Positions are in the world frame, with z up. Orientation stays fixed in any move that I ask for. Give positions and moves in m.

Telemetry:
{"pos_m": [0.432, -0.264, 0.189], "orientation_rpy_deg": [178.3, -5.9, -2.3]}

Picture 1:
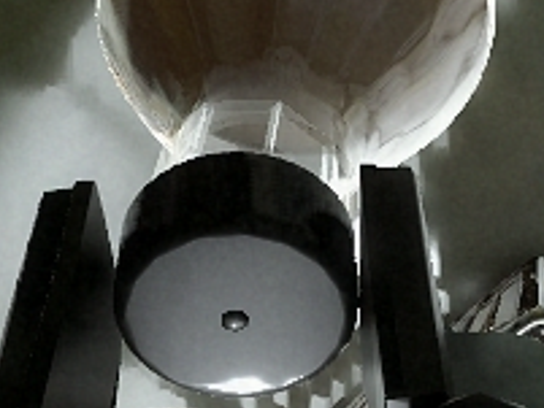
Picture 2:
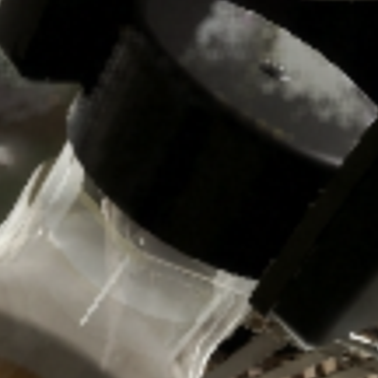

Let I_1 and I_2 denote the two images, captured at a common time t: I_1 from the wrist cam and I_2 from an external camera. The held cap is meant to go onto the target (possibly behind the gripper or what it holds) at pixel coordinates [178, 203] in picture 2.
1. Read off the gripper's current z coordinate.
0.189 m

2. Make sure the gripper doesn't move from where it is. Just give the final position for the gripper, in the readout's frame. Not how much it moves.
[0.432, -0.264, 0.189]
